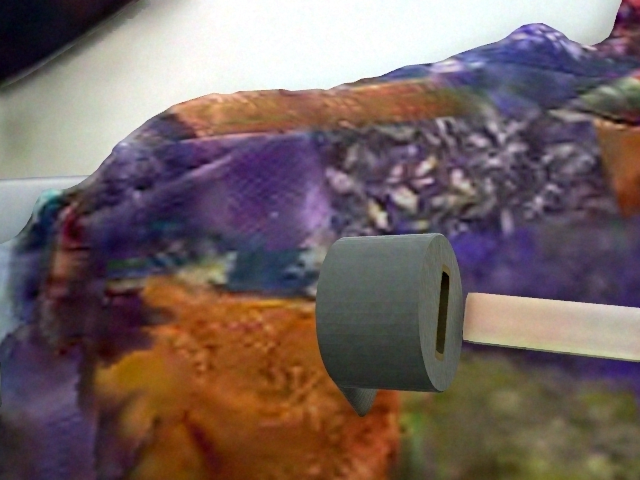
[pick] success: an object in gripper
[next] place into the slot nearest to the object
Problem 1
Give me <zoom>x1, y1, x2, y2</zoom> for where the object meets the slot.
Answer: <zoom>320, 140, 640, 460</zoom>
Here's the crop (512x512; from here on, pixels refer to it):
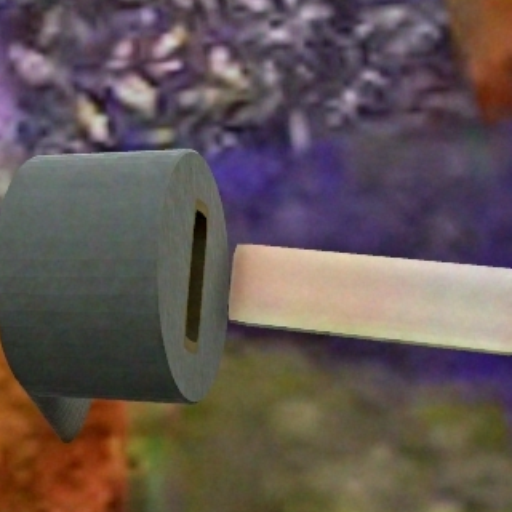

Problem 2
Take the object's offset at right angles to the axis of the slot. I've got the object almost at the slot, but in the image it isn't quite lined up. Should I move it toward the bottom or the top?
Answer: top

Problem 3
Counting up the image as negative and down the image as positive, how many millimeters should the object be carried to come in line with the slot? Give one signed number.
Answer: -1.3 mm

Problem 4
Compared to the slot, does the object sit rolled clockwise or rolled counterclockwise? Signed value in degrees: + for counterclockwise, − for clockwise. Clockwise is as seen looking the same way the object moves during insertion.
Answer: -20

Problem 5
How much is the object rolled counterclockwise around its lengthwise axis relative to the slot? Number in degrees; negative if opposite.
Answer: -20

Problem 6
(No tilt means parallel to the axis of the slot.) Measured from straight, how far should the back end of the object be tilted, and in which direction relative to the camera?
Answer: 9°, toward the camera

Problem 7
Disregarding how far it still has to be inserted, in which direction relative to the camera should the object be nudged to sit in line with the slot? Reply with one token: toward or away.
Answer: toward

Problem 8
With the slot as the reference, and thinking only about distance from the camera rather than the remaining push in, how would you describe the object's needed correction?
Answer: Closer to the camera

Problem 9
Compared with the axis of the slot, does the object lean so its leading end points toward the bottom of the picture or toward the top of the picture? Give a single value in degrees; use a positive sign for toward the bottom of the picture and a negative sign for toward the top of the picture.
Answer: -6
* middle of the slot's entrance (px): (196, 275)
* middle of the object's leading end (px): (229, 281)
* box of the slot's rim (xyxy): [185, 210, 206, 342]
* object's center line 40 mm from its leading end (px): (427, 302)
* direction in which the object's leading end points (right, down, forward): [-0.95, -0.07, 0.30]

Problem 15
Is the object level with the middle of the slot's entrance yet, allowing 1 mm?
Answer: yes
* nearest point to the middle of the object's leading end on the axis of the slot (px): (201, 275)
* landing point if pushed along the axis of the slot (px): (224, 281)
